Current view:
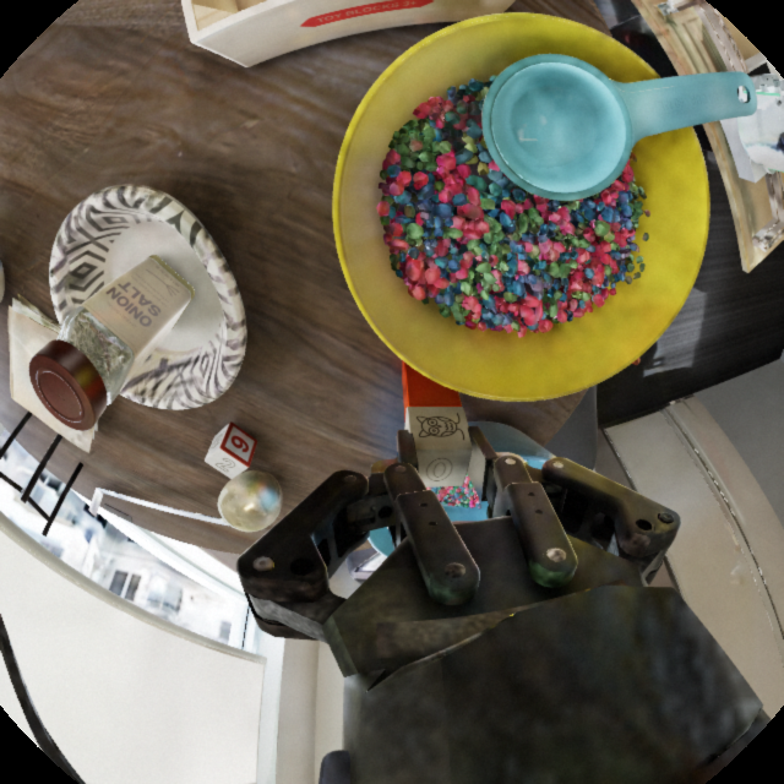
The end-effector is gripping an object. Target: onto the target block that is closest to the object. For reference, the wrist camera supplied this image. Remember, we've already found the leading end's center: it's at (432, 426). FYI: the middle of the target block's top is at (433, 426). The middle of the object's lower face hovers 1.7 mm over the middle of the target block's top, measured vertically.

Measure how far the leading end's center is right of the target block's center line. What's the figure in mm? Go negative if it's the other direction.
-1

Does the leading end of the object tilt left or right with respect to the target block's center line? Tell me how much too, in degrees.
1 deg left

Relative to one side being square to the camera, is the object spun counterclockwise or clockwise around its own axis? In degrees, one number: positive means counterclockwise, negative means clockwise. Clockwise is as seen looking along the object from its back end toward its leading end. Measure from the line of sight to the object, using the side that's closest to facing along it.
-13
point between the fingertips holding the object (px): (436, 446)
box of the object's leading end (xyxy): [403, 405, 463, 445]
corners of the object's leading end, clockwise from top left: (406, 405), (463, 405), (454, 444), (403, 445)
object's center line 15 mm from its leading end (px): (435, 447)
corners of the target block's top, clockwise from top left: (407, 406), (462, 405), (455, 443), (406, 444)
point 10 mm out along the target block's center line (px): (435, 439)
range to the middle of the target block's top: 18.9 cm
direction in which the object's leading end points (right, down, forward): [-0.04, -0.63, 0.77]
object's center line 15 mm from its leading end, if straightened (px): (435, 447)
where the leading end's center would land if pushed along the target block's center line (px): (431, 424)
